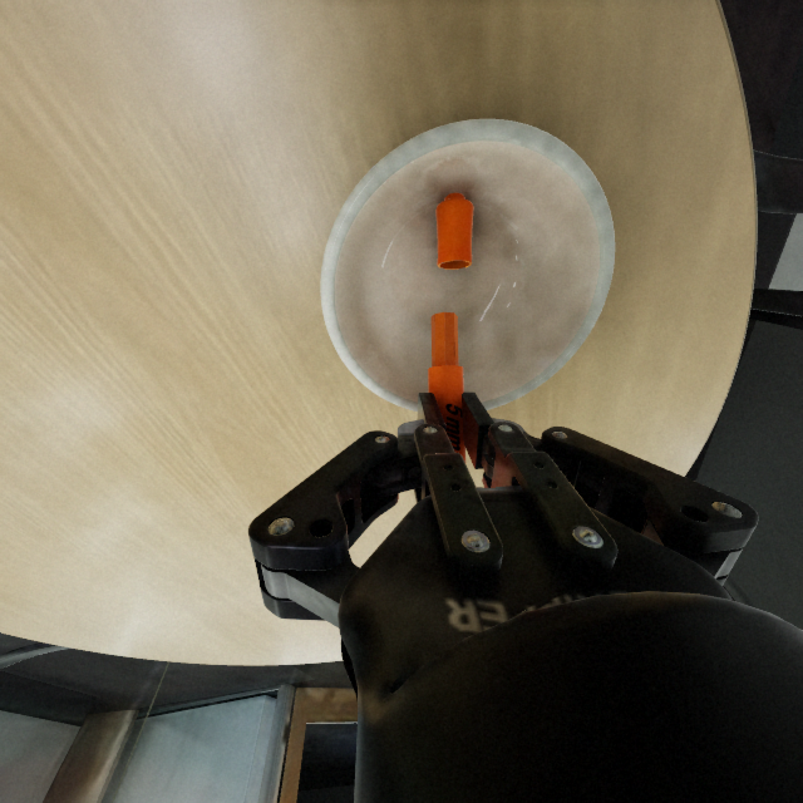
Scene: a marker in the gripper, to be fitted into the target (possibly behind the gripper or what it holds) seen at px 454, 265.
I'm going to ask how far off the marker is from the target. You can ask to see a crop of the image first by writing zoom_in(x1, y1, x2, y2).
zoom_in(340, 230, 540, 430)
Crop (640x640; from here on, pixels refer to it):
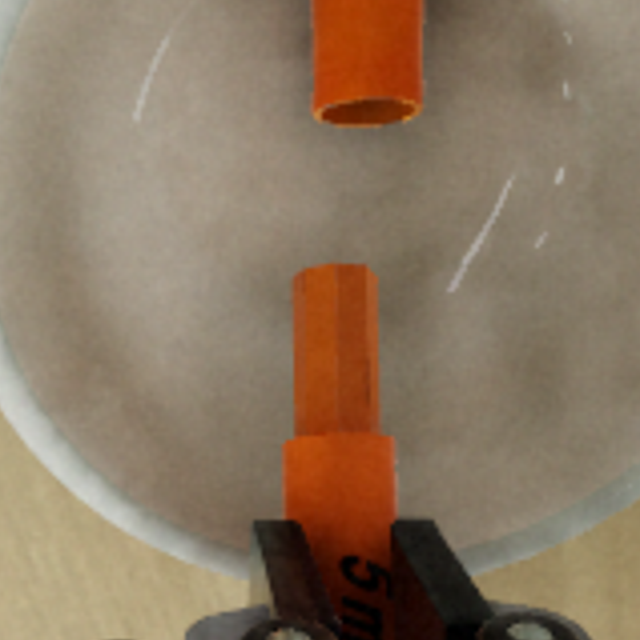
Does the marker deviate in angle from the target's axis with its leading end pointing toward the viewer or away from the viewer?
away
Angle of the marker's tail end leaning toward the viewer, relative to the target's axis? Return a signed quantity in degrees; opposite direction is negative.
11
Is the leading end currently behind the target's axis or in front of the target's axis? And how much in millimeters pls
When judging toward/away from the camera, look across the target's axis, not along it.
Unclear from this view: probably between 10 mm in front and 1 mm behind. A closer look or another angle would help.
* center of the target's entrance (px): (367, 112)
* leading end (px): (334, 276)
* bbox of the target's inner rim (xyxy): [320, 99, 415, 125]
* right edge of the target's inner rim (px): (415, 110)
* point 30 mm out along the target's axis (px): (367, 304)
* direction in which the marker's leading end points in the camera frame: [-0.01, -1.00, 0.07]
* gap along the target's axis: 26 mm
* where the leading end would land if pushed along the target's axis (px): (333, 110)
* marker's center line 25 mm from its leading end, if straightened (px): (334, 432)
